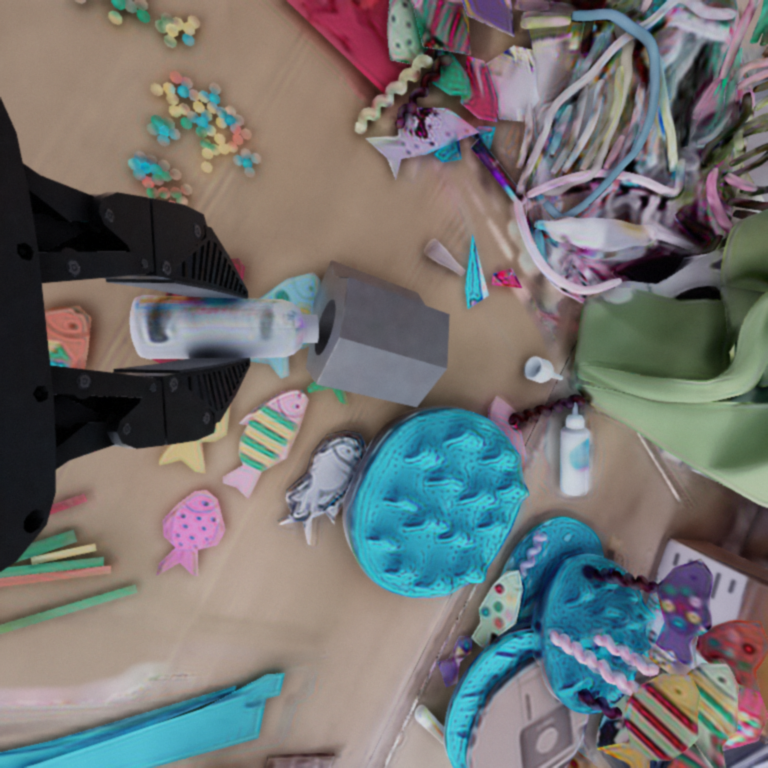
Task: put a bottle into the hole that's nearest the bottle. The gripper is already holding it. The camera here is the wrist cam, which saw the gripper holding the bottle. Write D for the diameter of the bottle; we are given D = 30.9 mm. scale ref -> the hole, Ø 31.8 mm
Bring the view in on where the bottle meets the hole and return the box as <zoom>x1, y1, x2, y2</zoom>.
<zoom>100, 160, 380, 440</zoom>
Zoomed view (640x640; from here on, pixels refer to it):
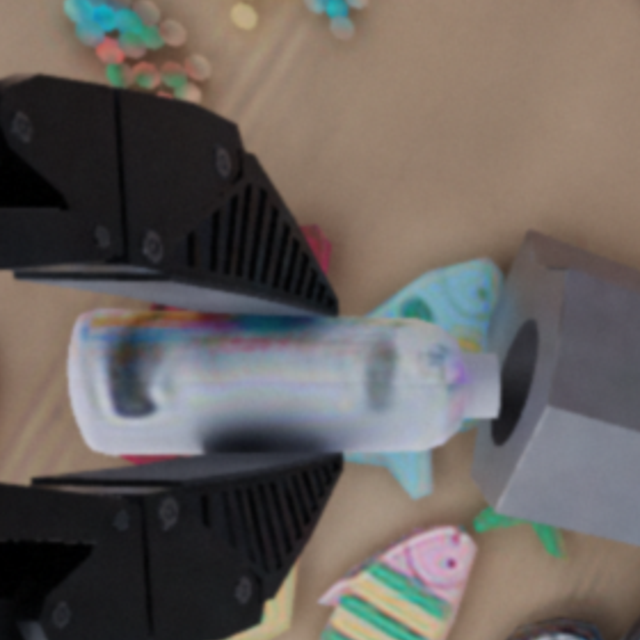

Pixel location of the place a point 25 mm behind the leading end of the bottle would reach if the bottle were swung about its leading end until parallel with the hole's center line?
(392, 355)

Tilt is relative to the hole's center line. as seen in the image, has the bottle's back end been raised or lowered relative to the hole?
it's been lowered.

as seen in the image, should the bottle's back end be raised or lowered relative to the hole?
it should be raised.

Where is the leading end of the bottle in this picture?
(495, 386)

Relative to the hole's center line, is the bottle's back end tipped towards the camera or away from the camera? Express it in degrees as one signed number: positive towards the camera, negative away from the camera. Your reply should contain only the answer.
-4.8

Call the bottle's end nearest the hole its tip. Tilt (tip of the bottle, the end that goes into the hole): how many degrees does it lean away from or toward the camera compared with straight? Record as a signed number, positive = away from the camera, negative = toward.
-4.8°

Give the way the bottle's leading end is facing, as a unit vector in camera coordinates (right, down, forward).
[0.95, -0.04, 0.30]

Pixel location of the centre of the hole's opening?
(513, 382)

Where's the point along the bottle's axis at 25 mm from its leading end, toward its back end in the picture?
(388, 385)

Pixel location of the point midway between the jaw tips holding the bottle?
(282, 384)

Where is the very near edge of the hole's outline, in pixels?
(530, 387)

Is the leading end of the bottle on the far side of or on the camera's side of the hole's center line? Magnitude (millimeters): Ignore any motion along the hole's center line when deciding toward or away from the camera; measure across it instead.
Unclear from this view: probably between 4.0 mm to the camera's side and 6.0 mm to the far side. I'd look again from closer, or from another side.
